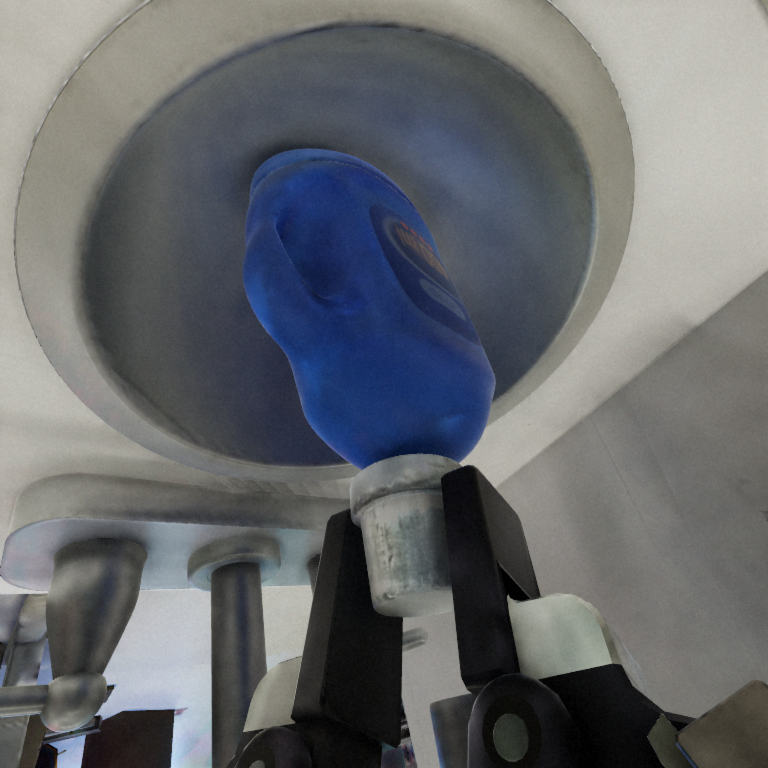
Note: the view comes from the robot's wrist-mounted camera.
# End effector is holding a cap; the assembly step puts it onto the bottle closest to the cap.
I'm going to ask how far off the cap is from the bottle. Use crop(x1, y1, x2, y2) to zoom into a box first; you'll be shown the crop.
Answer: crop(300, 400, 580, 680)
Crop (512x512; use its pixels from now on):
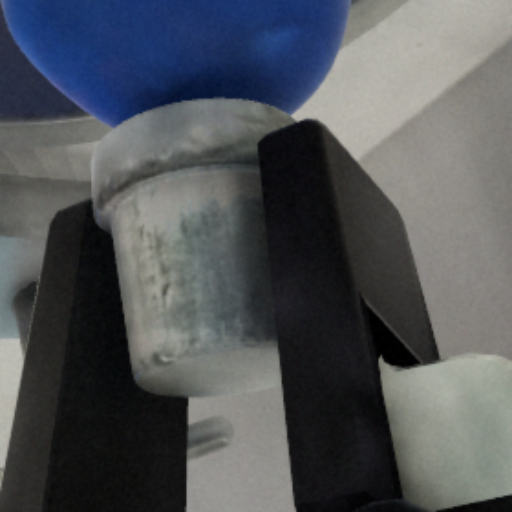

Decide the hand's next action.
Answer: Tilt the cap's tail end 9 degrees right, pivoting on its leading end. Move the cap 3.8 mm right and 1.7 mm closer to the camera. Then slide it straight on.

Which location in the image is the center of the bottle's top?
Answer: (218, 114)

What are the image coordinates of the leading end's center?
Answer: (198, 153)

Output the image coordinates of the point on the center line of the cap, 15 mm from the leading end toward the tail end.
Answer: (215, 280)

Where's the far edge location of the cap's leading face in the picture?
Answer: (214, 196)

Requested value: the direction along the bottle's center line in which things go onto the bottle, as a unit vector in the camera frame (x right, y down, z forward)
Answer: [-0.24, -0.72, 0.65]

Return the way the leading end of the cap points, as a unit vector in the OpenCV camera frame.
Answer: [-0.09, -0.76, 0.64]

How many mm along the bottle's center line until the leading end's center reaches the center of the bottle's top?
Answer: 3.0 mm

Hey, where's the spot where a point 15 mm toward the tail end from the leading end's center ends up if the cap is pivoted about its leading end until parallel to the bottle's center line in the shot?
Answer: (237, 274)

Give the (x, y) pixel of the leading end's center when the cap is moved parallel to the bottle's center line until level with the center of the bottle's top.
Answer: (191, 131)

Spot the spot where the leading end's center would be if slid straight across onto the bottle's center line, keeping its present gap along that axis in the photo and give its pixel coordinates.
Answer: (226, 136)
